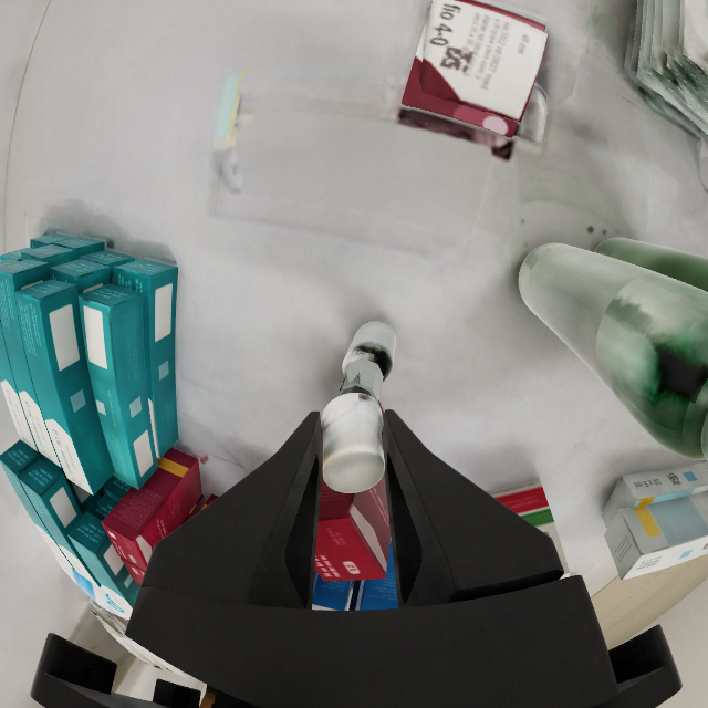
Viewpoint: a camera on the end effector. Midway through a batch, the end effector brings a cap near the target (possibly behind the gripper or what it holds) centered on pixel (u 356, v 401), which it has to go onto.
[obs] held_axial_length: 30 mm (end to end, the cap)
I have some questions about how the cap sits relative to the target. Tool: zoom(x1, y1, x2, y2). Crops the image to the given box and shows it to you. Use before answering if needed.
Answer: zoom(280, 330, 460, 510)
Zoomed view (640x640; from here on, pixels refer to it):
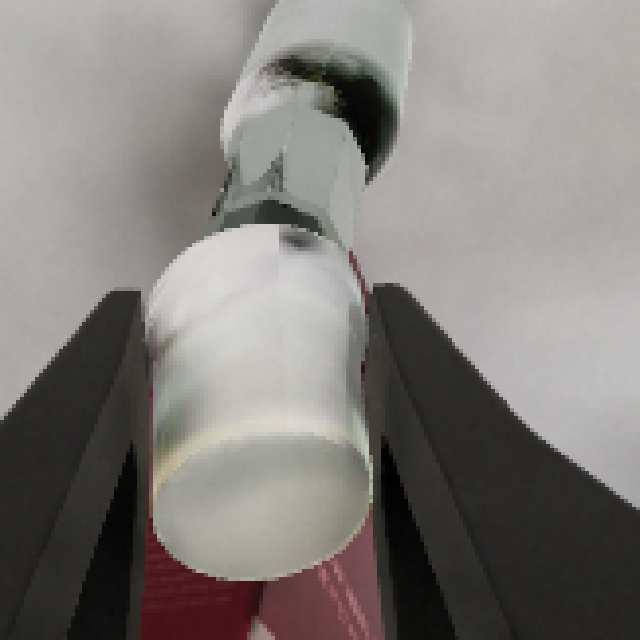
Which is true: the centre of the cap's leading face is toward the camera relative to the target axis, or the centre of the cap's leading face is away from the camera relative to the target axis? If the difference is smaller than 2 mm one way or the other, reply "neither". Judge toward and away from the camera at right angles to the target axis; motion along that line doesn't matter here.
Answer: Toward
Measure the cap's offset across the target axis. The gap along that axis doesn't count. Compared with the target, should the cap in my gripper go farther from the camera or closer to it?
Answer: It should go farther from the camera.
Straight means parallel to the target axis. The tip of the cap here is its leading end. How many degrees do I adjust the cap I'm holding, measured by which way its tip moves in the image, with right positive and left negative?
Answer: 10.9°
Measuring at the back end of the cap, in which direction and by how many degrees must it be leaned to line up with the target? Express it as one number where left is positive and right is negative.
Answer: +10.9°
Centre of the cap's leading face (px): [253, 309]
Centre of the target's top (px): [271, 254]
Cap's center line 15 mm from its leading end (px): [257, 401]
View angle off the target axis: 32.2 degrees
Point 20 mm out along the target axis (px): [240, 355]
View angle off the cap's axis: 34.2 degrees
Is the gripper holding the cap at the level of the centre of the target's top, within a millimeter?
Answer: No
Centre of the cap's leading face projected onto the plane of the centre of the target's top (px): [278, 227]
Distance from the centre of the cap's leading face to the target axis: 3.7 mm
